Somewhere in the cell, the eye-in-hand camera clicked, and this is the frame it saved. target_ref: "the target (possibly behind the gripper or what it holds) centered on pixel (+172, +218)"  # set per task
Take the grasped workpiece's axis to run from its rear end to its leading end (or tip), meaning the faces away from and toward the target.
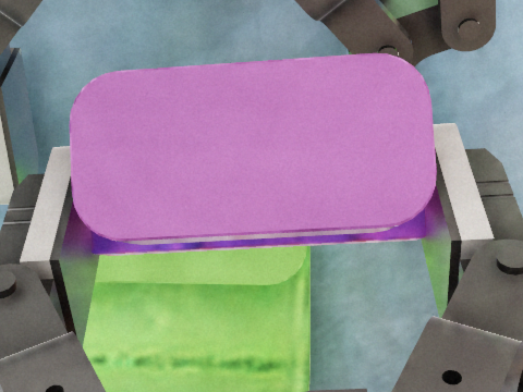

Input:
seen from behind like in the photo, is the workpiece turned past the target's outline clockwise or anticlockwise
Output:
anticlockwise

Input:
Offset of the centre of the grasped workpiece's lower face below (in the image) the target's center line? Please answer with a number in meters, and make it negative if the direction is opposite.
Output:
-0.0090

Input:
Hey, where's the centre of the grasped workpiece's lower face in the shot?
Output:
(255, 172)

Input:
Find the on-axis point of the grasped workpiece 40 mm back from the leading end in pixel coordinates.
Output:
(248, 149)

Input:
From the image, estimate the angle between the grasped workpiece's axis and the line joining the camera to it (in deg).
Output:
6°

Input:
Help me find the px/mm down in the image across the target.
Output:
4.4

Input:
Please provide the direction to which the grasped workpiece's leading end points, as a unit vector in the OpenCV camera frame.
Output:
[0.09, 0.09, 0.99]

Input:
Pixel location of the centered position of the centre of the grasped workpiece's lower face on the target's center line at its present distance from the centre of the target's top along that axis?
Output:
(165, 215)

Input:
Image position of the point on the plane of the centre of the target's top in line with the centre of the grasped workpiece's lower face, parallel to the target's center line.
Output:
(256, 178)
